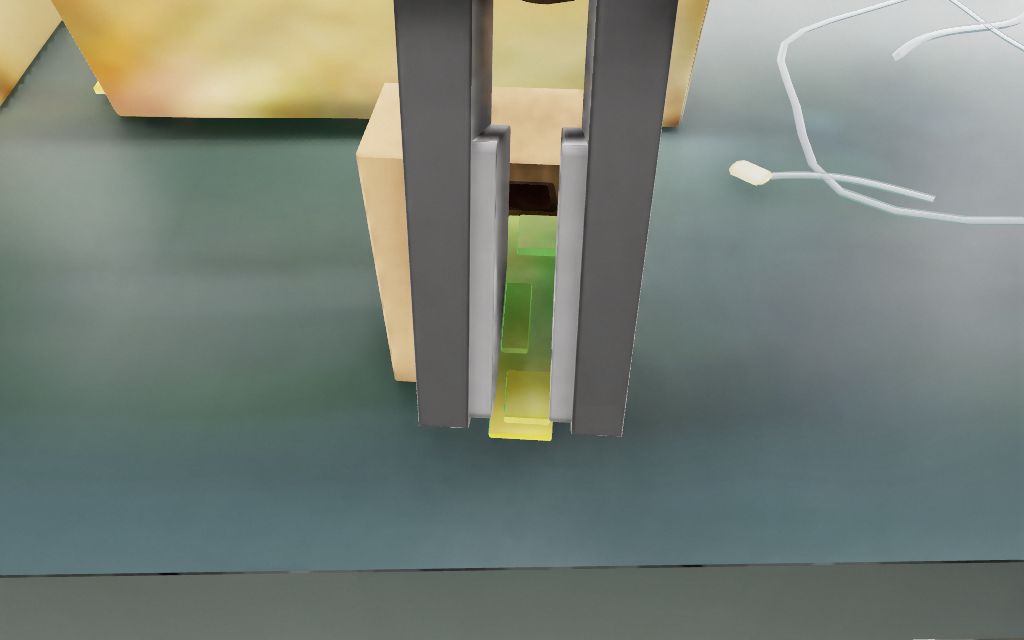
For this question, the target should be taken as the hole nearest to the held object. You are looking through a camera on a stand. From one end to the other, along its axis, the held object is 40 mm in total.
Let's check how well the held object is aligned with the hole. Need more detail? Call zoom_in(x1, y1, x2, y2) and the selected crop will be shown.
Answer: zoom_in(410, 130, 650, 370)
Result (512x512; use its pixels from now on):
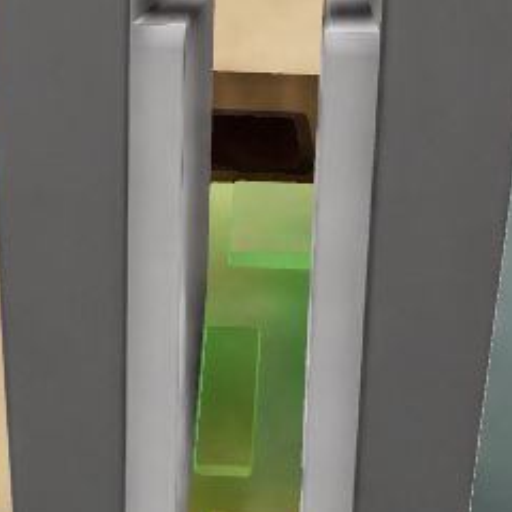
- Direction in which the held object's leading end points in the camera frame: [0.07, -0.83, 0.55]

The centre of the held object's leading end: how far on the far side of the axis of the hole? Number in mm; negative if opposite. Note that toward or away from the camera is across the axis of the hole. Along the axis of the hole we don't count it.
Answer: 2.5
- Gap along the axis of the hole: 1.5 mm

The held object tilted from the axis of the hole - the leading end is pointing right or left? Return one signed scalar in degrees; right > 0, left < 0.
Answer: -1
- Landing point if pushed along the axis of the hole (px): [266, 170]
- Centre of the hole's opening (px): [235, 141]
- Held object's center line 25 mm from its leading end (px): [247, 453]

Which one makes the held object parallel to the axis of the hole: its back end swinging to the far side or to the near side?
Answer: Near side

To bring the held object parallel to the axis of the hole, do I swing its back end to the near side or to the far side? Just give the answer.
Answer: Near side
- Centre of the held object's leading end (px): [265, 181]
